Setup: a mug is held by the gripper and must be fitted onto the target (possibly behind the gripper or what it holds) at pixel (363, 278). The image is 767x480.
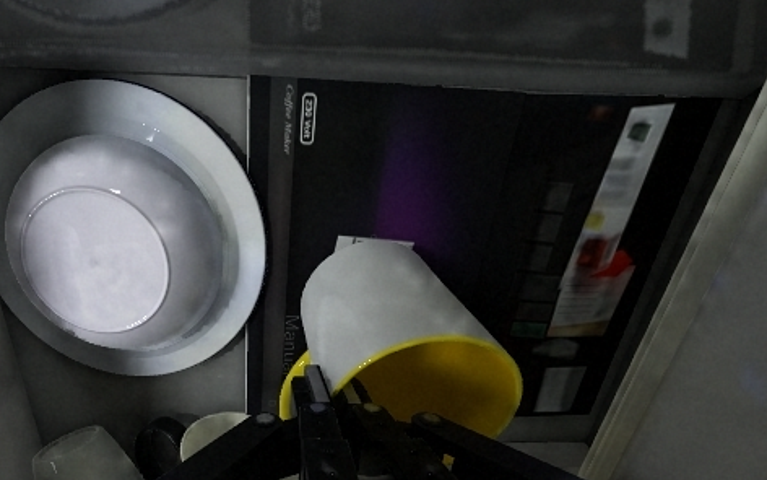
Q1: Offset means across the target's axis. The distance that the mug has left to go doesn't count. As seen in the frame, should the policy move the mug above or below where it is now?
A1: Above

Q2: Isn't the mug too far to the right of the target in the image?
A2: No

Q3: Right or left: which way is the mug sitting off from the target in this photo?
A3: left

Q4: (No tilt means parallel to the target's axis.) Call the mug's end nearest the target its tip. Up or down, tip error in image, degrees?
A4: Up 12°

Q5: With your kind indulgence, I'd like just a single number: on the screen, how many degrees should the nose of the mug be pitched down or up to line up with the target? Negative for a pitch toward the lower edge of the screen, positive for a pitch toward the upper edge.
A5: -12°

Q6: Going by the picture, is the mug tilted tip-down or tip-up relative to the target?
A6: tip-up
